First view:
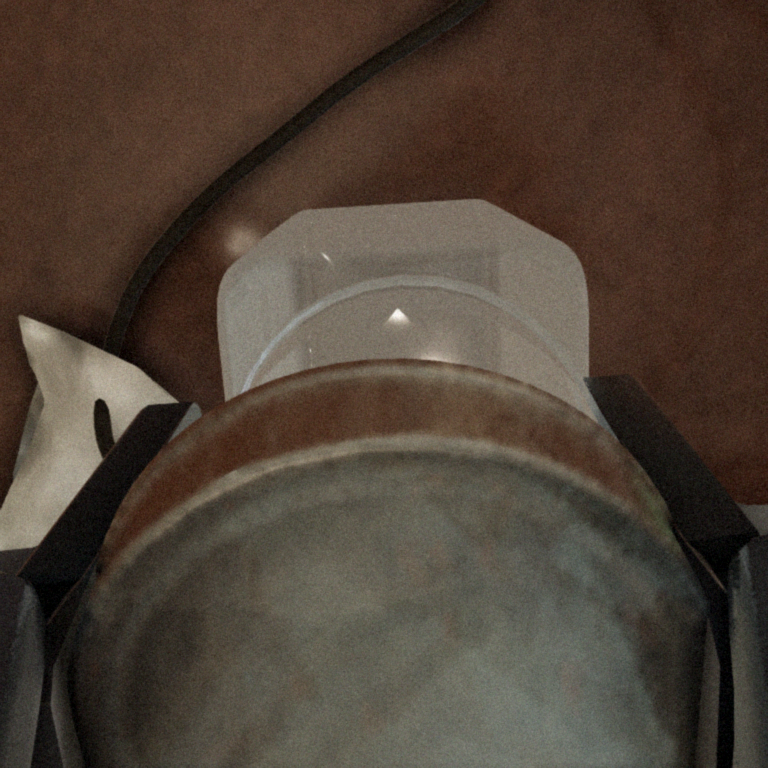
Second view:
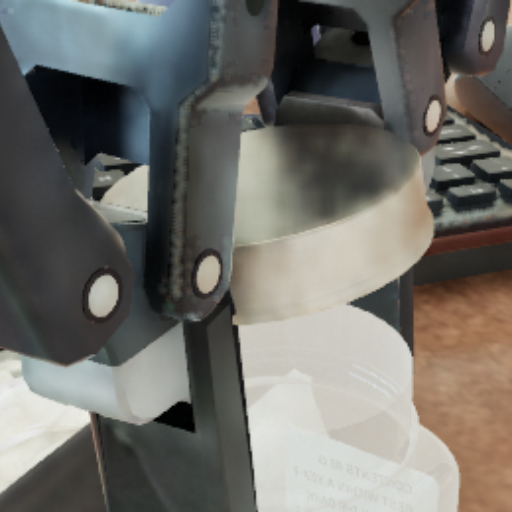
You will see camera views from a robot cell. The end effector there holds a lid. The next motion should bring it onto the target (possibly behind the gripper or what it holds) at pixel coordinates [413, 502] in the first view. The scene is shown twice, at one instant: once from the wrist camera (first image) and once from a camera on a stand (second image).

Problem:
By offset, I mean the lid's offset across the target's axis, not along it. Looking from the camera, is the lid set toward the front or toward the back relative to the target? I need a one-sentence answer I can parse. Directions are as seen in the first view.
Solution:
It is set toward the back.

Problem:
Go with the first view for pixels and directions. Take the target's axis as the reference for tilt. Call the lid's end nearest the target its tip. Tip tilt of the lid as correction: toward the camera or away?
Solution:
As correction, the tip should be tilted 11° away from the camera.

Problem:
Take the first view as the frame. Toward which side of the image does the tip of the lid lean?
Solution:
Left

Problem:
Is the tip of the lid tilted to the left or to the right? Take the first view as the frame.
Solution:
The tip is tilted to the left.

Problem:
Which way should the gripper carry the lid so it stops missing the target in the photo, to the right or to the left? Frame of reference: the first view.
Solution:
It should carry it to the right.
